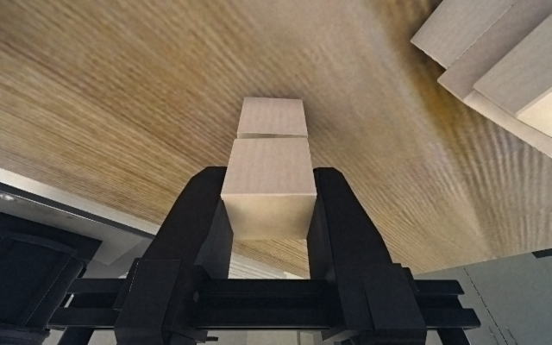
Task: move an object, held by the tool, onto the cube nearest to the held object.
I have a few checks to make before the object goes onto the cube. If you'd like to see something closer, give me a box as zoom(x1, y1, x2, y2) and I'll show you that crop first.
zoom(230, 90, 380, 240)
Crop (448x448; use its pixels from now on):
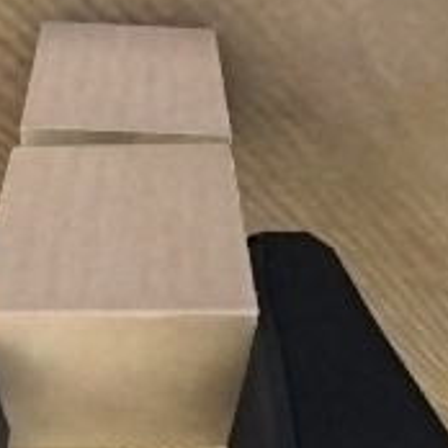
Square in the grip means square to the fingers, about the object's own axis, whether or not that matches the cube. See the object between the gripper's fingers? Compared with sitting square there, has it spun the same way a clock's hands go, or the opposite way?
It has spun the opposite way to a clock's hands, by 2.3°.
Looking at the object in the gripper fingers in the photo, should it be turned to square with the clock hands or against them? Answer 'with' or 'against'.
with
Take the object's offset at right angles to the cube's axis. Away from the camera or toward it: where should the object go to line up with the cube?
Away from it
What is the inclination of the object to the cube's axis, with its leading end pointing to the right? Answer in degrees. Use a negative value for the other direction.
-0.5
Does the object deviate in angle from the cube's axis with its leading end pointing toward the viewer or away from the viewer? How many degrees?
Away, 1.1°
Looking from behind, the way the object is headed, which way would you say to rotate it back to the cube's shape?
Clockwise.
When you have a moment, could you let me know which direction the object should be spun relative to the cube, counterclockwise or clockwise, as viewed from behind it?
Clockwise
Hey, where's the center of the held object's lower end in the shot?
[124, 219]
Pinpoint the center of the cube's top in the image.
[123, 208]
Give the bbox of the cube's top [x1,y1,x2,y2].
[18, 126, 234, 273]
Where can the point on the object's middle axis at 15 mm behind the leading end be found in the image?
[122, 298]
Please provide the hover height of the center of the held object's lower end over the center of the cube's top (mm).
4.3 mm
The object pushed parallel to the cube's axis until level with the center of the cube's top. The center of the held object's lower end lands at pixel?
[124, 200]
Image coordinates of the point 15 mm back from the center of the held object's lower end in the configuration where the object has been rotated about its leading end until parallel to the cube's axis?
[121, 299]
